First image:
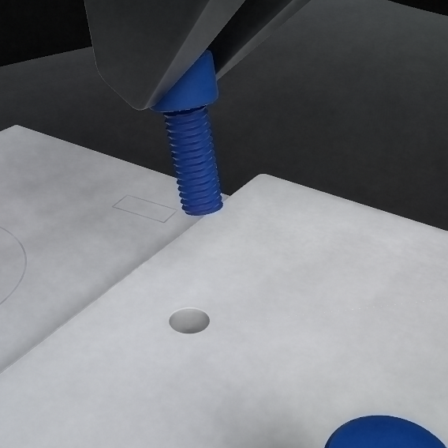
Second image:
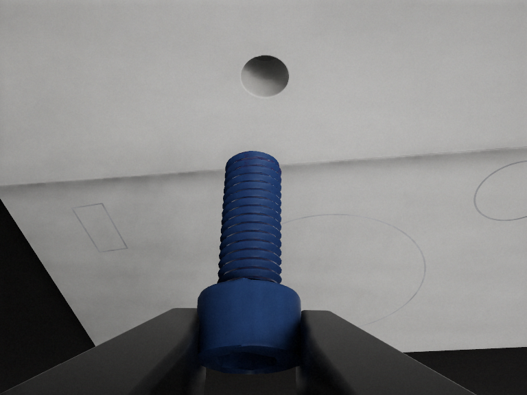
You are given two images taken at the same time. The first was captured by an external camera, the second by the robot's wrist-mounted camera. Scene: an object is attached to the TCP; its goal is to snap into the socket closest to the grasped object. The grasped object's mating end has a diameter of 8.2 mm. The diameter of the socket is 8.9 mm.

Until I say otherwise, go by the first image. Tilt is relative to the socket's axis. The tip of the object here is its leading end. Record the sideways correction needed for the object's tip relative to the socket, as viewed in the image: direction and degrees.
Left, 10°
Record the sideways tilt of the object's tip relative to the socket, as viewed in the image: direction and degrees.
Right, 10°
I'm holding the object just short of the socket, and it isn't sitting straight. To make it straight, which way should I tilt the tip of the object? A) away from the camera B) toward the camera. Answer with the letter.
A
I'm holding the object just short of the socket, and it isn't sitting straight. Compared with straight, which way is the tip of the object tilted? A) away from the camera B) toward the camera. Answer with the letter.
B
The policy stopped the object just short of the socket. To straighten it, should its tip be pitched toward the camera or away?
Its tip should be pitched away from the camera.
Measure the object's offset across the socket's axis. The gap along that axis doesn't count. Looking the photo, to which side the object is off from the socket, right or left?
Right
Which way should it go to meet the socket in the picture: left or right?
Left
